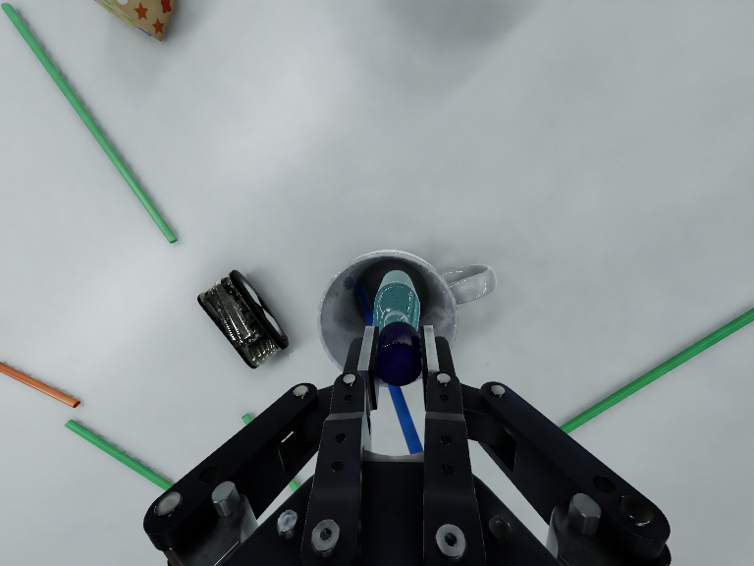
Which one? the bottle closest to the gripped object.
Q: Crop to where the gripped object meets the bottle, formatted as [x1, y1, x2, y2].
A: [340, 290, 440, 390]
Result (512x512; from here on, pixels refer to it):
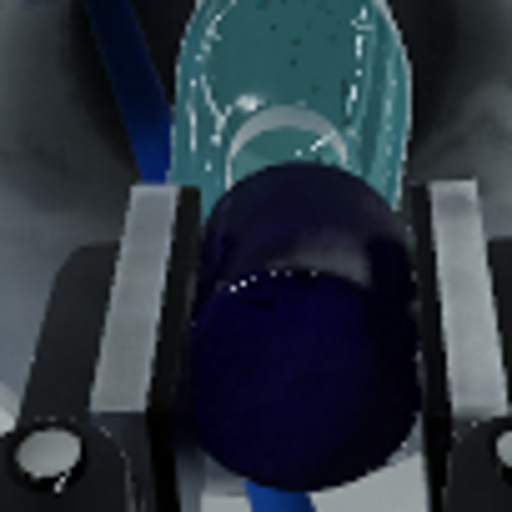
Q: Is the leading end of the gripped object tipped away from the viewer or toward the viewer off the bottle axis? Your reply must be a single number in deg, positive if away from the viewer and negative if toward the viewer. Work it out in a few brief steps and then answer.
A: Leading end at (302, 257)
20 mm back along its center line: (299, 350)
If it were straight, that would be at (302, 327)
The difference has a component of 23.8 px away from the viewer
At about 10.09 px/mm, that's 23.8 / 10.09 = 2.4 mm
Its back end leans asin(2.4 / 20) = 7° that way, so its leading end points toward the viewer
=> -7
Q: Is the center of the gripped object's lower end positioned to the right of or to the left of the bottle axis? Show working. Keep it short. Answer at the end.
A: Leading end at (302, 257), bottle at (290, 165)
Gap along the axis ≈ 34.2 mm
Pushed straight on, it lands at (303, 169)
Its miss has a component of 13.1 px to the right
Scale that way ≈ 7.85 px/mm
Offset = 13.1 / 7.85 = 1.7 mm
=> Right
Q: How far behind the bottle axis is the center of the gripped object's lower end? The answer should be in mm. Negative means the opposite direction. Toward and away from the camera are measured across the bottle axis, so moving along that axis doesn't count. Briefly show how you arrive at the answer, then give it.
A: Leading end at (302, 257), bottle at (290, 165)
Gap along the axis ≈ 34.2 mm
Pushed straight on, it lands at (303, 169)
Its miss has a component of 3.6 px away from the viewer
Scale that way ≈ 7.6 px/mm
Offset = 3.6 / 7.6 = 0.5 mm
=> 0.5
